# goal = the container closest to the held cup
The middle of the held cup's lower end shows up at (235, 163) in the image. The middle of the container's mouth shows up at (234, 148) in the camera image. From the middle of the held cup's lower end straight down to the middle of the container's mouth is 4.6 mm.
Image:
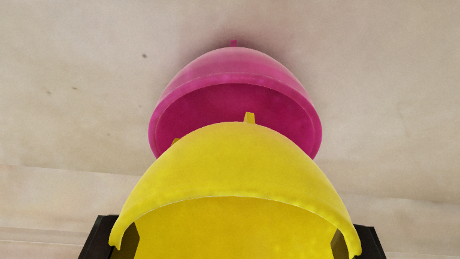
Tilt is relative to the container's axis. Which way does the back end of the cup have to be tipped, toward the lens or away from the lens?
Away from the lens
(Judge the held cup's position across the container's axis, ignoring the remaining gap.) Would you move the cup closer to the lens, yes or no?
Yes
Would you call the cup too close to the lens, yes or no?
No
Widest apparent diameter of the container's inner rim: 161 px
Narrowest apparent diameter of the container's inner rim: 107 px
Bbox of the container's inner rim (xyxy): [154, 83, 315, 190]
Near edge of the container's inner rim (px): (234, 83)
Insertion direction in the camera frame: [0.01, -0.72, 0.70]
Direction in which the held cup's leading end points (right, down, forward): [0.03, -0.62, 0.78]
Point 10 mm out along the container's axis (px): (234, 172)
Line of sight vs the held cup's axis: 45.9 deg
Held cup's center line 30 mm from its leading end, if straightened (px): (235, 256)
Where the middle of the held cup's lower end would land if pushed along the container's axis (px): (235, 153)
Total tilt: 7.1 deg
